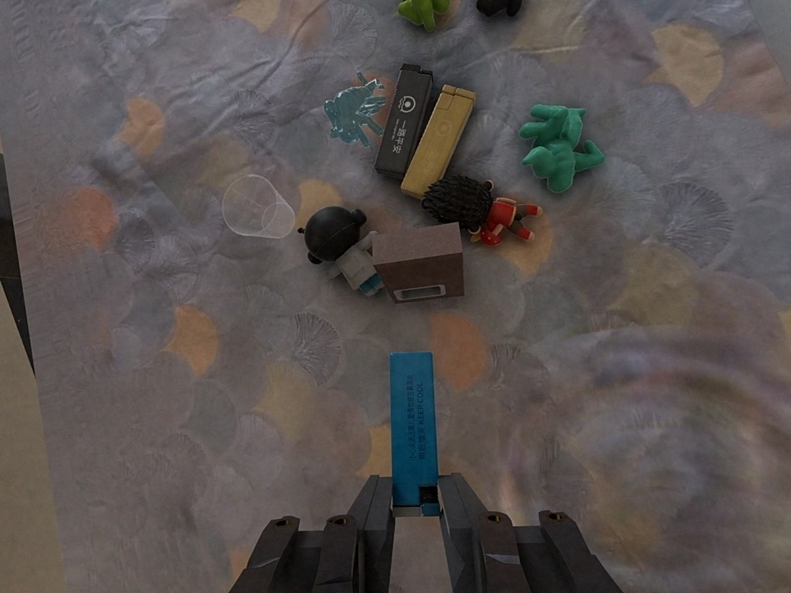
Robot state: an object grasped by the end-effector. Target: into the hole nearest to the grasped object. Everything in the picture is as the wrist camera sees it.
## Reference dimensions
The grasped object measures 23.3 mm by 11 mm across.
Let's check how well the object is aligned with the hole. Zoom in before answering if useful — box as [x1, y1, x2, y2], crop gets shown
[290, 220, 650, 580]
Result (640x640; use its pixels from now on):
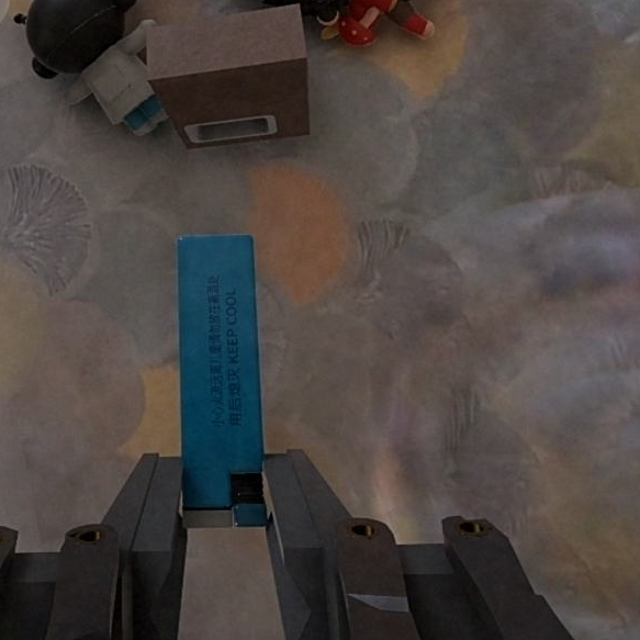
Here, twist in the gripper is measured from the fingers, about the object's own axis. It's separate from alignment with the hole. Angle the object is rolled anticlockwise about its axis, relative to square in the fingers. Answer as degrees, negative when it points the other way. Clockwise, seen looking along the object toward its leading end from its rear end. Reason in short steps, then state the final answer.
Across its leading end, its midline runs from (177, 236) to (252, 234)
Square in the fingers, that would run from (177, 236) to (252, 234)
So it's rolled about 0°
Answer: 0
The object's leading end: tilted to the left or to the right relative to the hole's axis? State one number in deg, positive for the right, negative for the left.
2
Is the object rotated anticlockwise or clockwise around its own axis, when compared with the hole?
Clockwise
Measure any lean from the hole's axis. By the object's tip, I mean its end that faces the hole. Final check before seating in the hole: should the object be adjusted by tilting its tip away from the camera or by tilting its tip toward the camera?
It should be adjusted by tilting its tip 12° away from the camera.
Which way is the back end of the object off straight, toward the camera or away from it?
Away from the camera, by 12°.
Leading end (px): (214, 235)
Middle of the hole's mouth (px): (231, 129)
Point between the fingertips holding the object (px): (224, 497)
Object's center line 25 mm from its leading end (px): (217, 319)
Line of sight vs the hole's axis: 65°
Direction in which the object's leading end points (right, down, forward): [-0.03, -0.98, 0.21]
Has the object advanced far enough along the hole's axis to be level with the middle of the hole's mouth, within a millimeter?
No
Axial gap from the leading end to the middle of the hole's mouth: 35.6 mm
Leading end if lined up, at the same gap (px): (239, 234)
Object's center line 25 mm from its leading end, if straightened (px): (219, 319)
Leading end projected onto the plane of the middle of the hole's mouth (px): (208, 131)
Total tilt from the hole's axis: 12°
